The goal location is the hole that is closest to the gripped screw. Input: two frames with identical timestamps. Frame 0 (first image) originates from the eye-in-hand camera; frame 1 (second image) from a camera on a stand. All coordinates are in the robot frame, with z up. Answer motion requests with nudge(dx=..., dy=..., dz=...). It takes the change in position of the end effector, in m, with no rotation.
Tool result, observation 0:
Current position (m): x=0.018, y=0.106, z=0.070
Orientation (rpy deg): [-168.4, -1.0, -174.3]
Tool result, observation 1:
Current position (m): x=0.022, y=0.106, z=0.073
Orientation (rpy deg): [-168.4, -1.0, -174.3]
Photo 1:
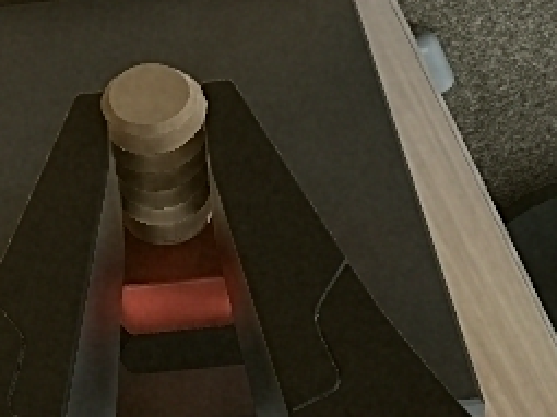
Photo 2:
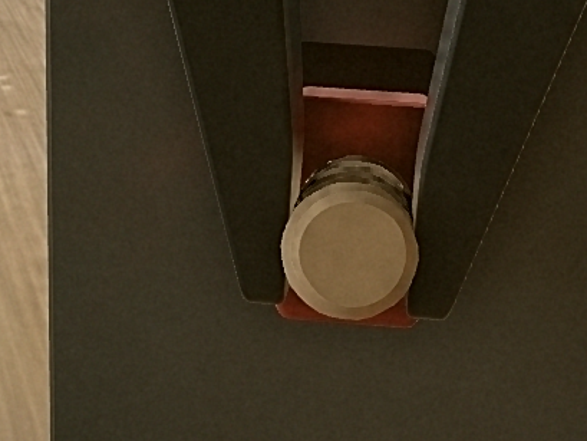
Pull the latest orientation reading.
[-168.4, -1.0, -174.3]

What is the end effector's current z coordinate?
0.073

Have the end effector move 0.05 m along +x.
nudge(dx=0.050, dy=0.000, dz=0.000)

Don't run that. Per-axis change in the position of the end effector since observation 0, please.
x=0.004, y=0.000, z=0.003
